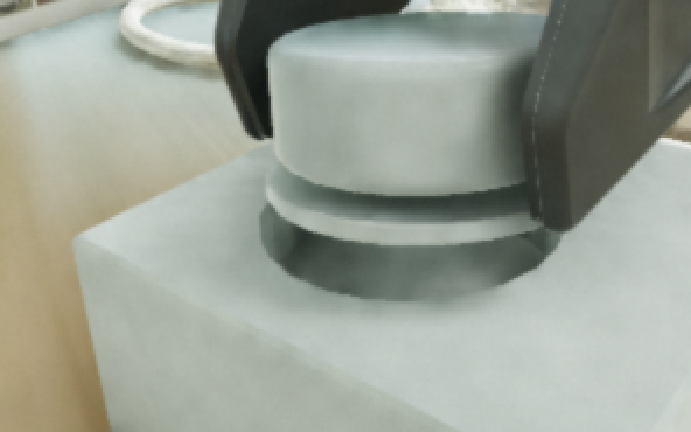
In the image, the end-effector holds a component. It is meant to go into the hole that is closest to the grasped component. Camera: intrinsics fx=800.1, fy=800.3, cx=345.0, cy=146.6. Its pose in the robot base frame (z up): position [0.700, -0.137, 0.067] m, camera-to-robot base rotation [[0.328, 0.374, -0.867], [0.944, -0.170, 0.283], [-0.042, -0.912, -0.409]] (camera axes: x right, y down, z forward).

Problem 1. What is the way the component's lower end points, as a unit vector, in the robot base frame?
[0.12, -0.03, -0.99]

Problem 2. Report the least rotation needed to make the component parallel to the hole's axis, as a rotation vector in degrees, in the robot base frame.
[2, 7, 0]

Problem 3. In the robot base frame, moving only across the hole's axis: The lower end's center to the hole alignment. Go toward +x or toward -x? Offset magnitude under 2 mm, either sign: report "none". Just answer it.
-x

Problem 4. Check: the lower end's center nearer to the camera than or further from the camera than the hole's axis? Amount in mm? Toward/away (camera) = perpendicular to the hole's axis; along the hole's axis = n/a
4.5 mm nearer

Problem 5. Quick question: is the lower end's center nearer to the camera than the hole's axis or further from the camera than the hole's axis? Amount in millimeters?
4.5 mm nearer

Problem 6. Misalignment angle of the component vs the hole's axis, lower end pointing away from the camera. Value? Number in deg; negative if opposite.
-7.1

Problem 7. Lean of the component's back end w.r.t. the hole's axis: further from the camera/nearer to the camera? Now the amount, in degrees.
7.1° further

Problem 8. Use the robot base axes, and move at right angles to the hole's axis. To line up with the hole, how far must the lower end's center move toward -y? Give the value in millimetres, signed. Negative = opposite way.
-0.2

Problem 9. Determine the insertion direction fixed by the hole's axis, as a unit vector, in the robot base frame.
[0.00, 0.00, -1.00]

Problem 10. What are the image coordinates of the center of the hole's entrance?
[410, 211]

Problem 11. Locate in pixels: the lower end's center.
[428, 180]

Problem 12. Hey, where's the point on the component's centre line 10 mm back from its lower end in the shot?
[426, 76]

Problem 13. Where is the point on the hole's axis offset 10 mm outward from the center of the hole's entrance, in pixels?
[409, 121]

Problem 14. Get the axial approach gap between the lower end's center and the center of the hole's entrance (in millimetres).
5.9

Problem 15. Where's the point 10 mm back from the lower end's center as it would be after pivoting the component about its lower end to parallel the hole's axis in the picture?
[428, 79]

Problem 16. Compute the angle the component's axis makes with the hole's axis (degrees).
7.2
